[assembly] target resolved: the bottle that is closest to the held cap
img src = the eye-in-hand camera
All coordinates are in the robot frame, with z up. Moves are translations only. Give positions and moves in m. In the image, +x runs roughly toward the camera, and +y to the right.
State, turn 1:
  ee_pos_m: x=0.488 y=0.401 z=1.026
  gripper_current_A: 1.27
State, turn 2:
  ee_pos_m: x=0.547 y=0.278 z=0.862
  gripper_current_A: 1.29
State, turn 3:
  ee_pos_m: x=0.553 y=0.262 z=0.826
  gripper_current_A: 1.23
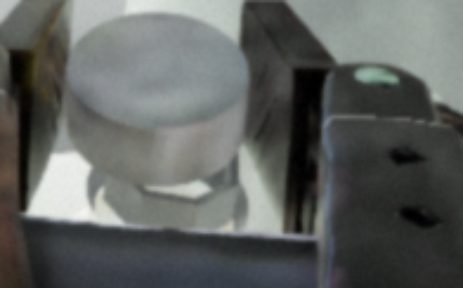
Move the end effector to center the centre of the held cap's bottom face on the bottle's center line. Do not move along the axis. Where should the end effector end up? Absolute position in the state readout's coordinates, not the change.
x=0.550 y=0.266 z=0.826
